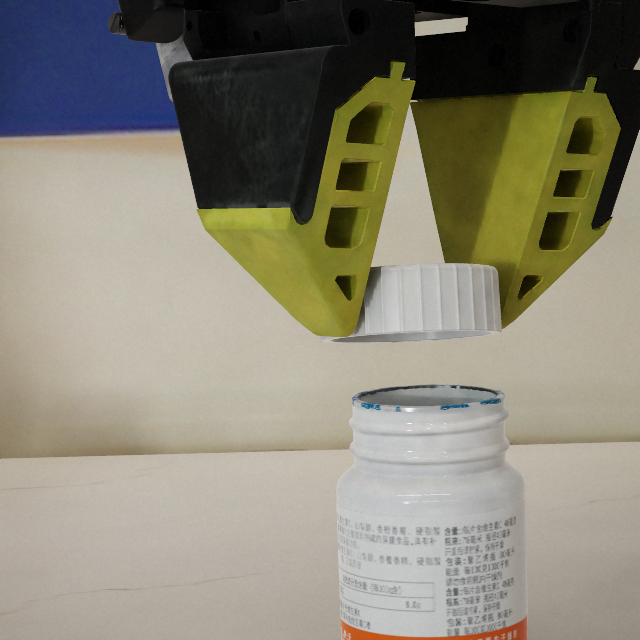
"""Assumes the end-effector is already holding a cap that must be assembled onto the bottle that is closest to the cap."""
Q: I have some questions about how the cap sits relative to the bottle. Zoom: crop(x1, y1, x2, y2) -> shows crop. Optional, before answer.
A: crop(270, 190, 560, 480)
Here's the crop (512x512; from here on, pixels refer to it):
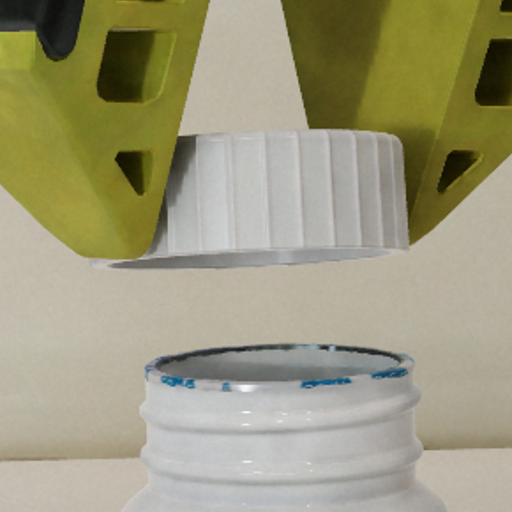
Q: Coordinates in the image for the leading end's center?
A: (249, 259)
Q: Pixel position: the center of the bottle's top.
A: (279, 361)
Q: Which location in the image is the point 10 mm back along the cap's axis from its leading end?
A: (245, 184)
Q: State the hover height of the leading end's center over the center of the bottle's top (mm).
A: 13
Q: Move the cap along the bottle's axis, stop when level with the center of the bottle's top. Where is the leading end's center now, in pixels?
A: (251, 357)
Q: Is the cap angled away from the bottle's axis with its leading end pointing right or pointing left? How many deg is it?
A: 1.4° right
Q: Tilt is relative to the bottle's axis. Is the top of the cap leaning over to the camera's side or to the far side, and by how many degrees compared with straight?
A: To the far side, 10.2 degrees.
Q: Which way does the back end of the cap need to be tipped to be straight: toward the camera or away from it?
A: The back end needs to be tipped toward the camera.
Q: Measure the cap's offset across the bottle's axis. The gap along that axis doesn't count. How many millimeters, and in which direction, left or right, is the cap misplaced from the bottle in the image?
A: 4 mm, left
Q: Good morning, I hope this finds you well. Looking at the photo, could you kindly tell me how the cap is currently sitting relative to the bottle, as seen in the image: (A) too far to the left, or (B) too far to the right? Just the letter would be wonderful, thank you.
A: A
